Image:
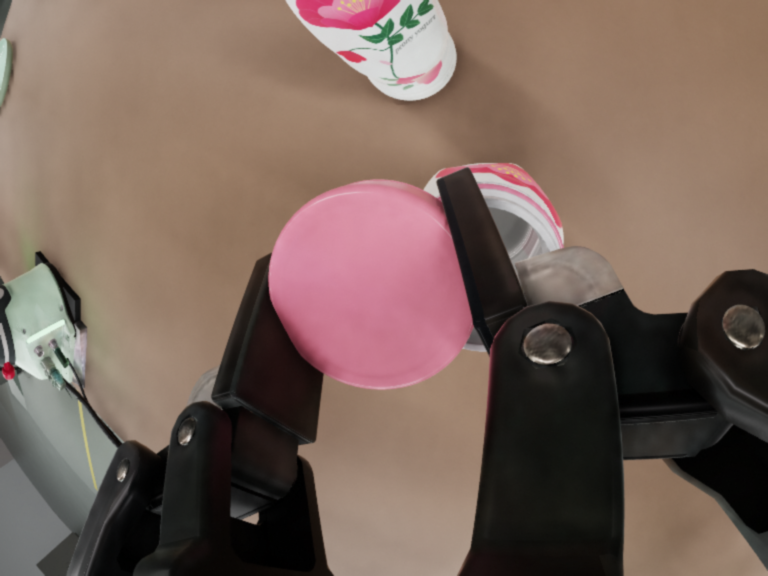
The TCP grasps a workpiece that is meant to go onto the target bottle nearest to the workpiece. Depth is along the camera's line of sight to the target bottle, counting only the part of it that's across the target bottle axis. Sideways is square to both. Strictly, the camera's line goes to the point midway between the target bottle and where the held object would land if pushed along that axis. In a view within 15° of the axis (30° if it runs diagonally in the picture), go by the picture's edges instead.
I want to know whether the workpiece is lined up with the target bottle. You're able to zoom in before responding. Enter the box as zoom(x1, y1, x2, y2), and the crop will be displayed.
zoom(160, 90, 610, 540)
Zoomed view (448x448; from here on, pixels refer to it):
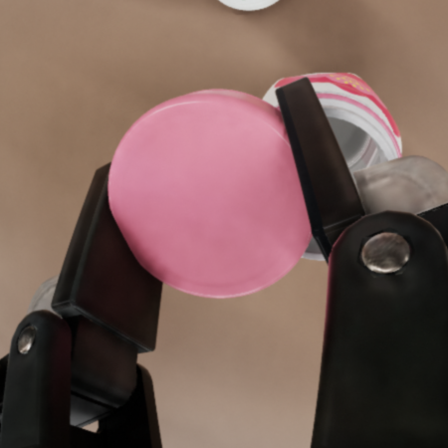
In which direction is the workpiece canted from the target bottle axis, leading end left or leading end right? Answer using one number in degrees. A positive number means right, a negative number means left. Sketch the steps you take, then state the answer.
Leading end at (218, 187)
10 mm back along its center line: (207, 203)
If it were straight, that would be at (203, 201)
The difference has a component of 4.3 px right
At about 5.46 px/mm, that's 4.3 / 5.46 = 0.8 mm
Its rear end leans asin(0.8 / 10) = 5° that way, so its leading end points left
Answer: -5
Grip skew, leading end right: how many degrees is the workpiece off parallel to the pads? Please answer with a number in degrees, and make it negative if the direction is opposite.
0
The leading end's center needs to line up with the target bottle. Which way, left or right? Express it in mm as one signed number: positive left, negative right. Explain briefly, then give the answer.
Leading end at (218, 187), target bottle at (322, 188)
Gap along the axis ≈ 6.5 mm
Pushed straight on, it lands at (226, 180)
Its miss has a component of 88.5 px left
Scale that way ≈ 4.6 px/mm
Offset = 88.5 / 4.6 = 19.2 mm
Answer: -19.2
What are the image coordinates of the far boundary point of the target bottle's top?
(283, 252)
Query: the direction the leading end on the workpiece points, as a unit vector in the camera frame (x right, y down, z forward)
[0.20, -0.32, 0.93]
